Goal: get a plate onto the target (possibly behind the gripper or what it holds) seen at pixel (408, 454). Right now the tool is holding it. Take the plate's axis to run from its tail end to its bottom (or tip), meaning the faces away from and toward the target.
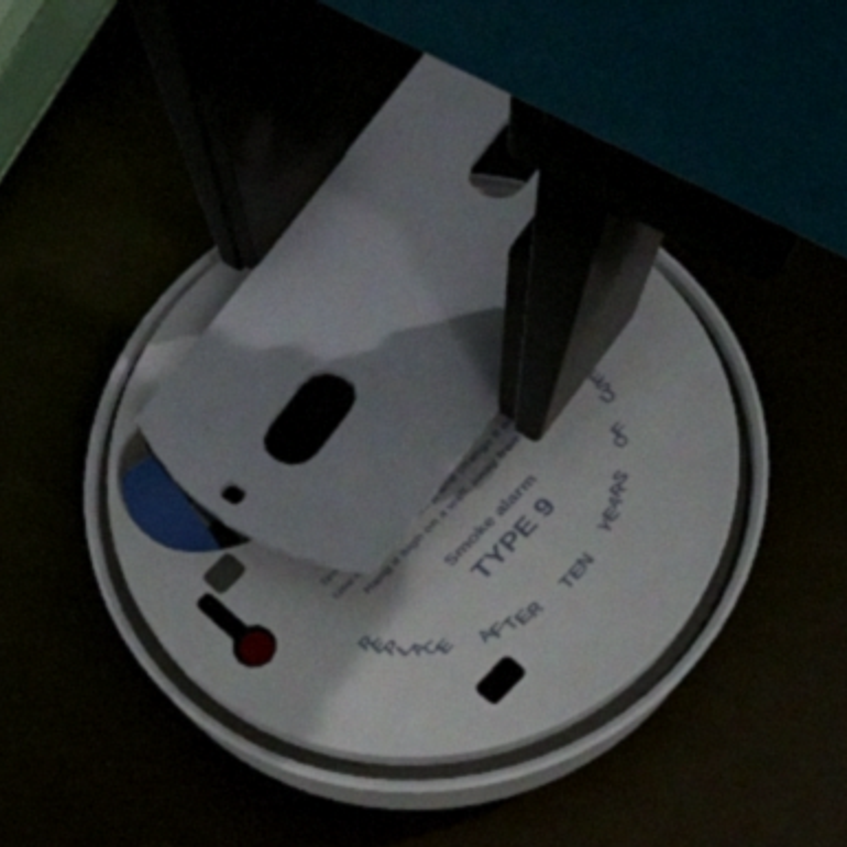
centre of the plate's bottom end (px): (413, 303)
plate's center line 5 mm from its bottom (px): (412, 284)
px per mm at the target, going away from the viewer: 6.1
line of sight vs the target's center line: 25°
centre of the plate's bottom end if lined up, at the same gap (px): (406, 429)
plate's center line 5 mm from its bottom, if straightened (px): (412, 284)
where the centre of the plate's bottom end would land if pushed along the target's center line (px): (414, 332)
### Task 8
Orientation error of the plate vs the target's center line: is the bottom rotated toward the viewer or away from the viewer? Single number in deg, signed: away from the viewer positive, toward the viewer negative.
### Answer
0
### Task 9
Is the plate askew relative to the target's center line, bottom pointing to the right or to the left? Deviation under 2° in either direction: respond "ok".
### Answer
ok
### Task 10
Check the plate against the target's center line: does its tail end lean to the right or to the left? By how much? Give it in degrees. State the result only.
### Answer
0°
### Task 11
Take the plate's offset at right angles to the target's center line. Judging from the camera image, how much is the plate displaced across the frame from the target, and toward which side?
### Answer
1.9 mm toward the right
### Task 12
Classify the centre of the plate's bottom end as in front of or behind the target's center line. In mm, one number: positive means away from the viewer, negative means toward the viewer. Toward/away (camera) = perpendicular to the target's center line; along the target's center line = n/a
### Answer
20.3
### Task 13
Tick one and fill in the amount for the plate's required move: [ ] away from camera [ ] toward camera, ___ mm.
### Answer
Toward camera, 20.3 mm
